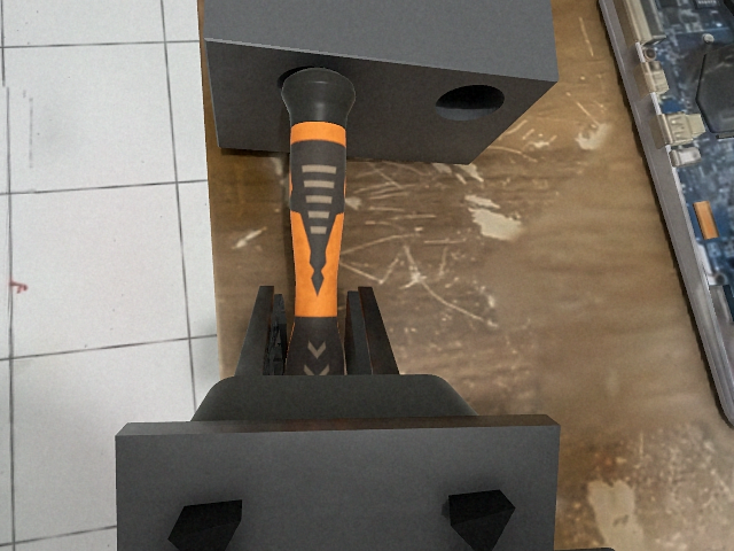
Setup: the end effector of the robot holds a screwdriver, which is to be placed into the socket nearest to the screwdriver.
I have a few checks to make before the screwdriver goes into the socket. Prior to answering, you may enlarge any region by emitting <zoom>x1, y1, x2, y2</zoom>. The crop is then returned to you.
<zoom>110, 0, 470, 360</zoom>
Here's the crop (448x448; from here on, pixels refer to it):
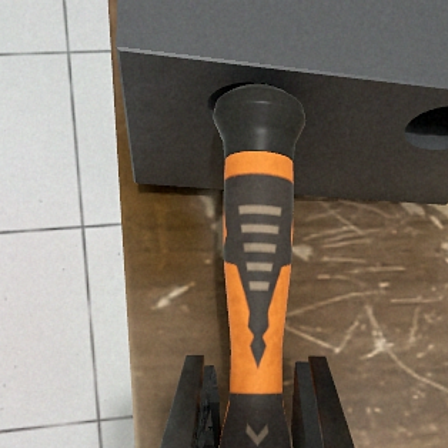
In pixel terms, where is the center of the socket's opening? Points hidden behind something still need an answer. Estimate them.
(252, 109)
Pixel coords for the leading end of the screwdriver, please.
(260, 90)
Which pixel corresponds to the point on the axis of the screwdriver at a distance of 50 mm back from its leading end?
(257, 313)
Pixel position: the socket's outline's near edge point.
(252, 82)
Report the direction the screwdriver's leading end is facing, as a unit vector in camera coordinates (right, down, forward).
[0.01, -1.00, 0.03]
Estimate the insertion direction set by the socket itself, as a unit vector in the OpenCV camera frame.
[-0.03, -0.98, 0.18]
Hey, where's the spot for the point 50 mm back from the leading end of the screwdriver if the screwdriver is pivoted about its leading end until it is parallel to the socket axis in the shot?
(262, 307)
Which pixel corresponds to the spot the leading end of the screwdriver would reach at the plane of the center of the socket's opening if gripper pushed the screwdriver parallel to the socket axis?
(260, 87)
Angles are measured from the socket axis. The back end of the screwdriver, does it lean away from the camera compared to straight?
Yes
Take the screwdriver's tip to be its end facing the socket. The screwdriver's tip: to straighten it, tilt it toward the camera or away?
Away, by 9°.
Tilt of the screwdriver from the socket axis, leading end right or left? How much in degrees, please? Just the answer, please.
right, 1°
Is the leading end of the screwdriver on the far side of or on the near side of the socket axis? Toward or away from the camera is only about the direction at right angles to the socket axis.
near side
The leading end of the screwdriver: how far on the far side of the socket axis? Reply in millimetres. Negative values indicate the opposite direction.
-9.1
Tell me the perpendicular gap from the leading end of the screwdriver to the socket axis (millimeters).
9.3 mm
